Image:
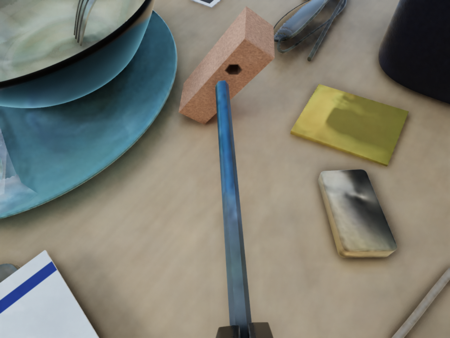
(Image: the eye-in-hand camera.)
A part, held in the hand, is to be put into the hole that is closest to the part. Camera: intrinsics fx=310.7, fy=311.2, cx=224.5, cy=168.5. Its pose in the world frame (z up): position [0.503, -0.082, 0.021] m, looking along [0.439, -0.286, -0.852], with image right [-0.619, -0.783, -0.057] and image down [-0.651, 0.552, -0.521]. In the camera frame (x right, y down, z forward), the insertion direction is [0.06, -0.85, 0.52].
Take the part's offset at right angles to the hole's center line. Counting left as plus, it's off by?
6.4 mm
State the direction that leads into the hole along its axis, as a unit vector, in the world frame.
[0.75, -0.67, 0.00]
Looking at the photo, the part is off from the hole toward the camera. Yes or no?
Yes
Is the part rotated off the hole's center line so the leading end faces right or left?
left
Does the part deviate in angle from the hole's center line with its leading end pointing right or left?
left
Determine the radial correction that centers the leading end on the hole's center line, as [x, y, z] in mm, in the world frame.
[-3.8, -4.2, -7.3]
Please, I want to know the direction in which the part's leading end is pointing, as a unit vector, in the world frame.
[0.82, -0.57, -0.04]
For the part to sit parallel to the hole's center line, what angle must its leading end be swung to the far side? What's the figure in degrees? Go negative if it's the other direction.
-3.3
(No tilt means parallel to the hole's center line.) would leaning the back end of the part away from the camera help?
yes
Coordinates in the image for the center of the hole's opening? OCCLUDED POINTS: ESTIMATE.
(233, 69)
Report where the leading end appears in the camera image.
(221, 84)
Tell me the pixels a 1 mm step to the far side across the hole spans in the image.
1.3
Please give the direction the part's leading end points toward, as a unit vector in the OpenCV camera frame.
[-0.06, -0.83, 0.56]
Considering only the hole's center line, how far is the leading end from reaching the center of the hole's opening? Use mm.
20.7 mm
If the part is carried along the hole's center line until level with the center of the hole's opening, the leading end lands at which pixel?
(224, 59)
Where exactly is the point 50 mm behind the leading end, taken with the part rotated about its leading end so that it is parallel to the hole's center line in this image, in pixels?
(215, 156)
